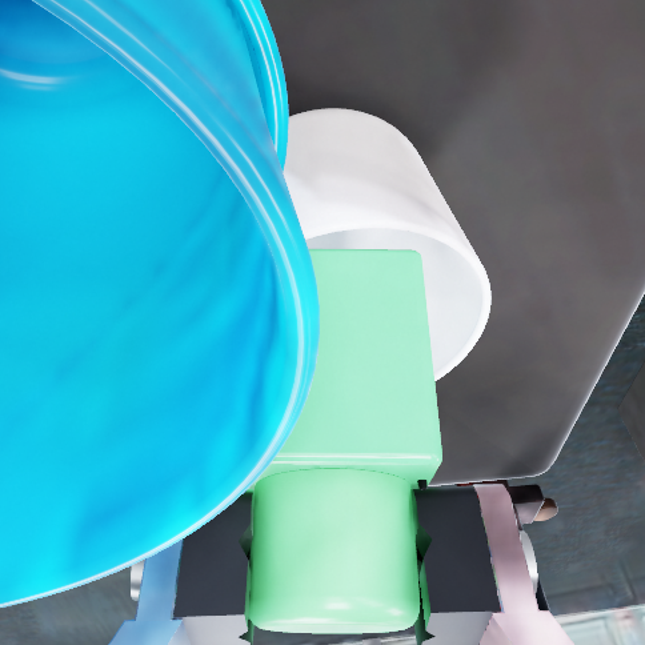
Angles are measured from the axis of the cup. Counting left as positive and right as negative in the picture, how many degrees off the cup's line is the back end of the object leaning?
9°
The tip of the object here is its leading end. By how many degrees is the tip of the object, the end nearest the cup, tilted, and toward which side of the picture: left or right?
9° to the right
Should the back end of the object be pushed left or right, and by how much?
Right, 9°
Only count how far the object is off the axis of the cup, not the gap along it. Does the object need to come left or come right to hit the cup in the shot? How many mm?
Right, 2.5 mm
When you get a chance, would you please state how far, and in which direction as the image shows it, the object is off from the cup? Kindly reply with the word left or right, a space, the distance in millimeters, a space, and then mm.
left 2.5 mm
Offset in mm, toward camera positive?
20.5 mm
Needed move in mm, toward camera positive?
-20.5 mm
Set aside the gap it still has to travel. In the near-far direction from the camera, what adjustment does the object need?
Move it farther from the camera.
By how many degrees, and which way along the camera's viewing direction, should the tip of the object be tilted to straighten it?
13° away from the camera
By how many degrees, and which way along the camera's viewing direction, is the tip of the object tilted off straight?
13° toward the camera
